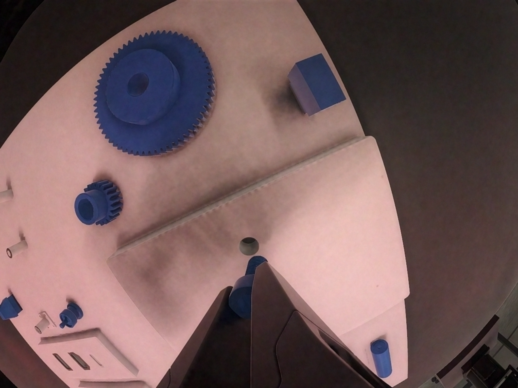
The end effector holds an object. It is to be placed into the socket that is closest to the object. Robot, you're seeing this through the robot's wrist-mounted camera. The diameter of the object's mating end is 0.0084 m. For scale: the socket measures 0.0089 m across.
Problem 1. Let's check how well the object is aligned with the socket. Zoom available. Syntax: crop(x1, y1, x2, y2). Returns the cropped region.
crop(200, 200, 300, 300)
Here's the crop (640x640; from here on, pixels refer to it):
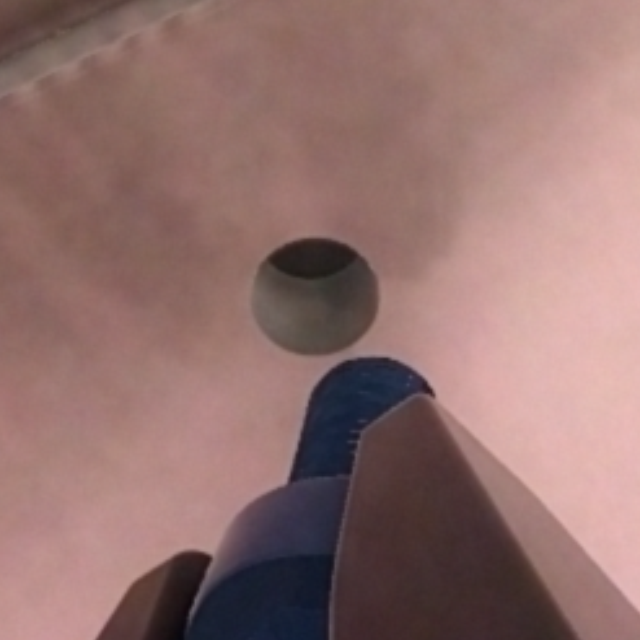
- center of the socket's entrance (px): (314,298)
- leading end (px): (373,411)
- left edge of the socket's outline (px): (250,304)
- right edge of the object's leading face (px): (439,408)
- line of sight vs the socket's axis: 23.9°
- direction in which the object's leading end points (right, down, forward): [0.08, -0.15, 0.99]
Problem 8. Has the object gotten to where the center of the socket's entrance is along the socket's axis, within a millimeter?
no
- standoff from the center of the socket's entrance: 12 mm
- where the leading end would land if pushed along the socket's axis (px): (363,333)
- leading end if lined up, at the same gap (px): (319,373)
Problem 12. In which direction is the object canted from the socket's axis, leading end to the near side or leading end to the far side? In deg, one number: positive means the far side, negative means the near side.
2.8
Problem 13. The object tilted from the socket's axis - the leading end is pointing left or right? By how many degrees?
right, 8.2°
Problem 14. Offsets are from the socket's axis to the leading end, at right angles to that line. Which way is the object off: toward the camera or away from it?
Away from the camera, 3 mm.
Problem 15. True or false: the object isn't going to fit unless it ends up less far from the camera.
True
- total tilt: 8.6°
